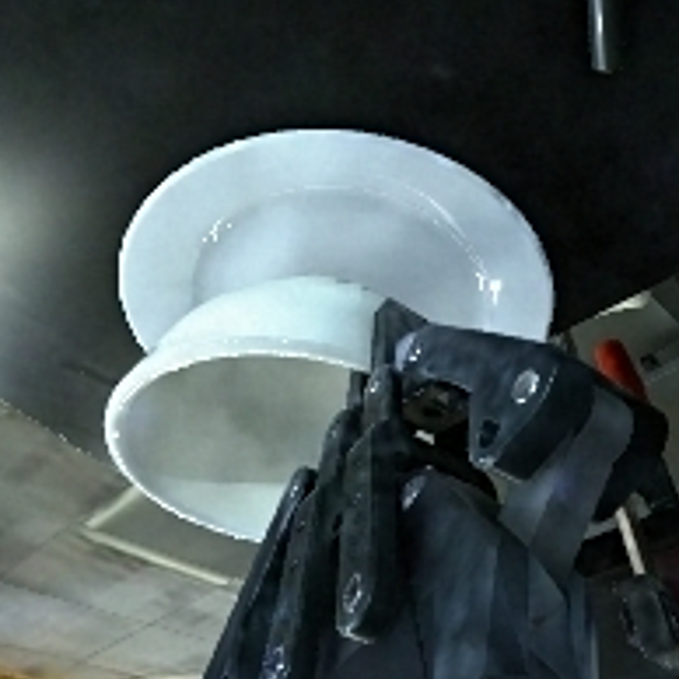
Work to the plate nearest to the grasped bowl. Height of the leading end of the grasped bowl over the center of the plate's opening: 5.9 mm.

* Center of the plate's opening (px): (342, 323)
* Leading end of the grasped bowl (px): (324, 335)
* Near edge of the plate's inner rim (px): (370, 150)
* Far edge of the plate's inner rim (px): (323, 437)
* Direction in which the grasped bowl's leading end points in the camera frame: [0.02, -0.62, 0.79]
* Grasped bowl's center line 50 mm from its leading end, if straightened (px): (308, 434)
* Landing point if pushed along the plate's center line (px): (326, 325)
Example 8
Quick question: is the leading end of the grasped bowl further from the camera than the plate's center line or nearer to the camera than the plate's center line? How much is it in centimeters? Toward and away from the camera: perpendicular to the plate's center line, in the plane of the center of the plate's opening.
Hard to tell from this view: somewhere between 0.20 cm nearer and 0.80 cm further. I'd look again from closer, or from another side.
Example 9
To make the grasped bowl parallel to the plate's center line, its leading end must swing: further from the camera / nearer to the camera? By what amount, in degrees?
Further, 1°
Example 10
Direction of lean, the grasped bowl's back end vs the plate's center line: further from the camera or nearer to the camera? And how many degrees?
Further, 1°
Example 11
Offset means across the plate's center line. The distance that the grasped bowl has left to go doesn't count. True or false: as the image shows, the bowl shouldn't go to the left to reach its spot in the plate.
True
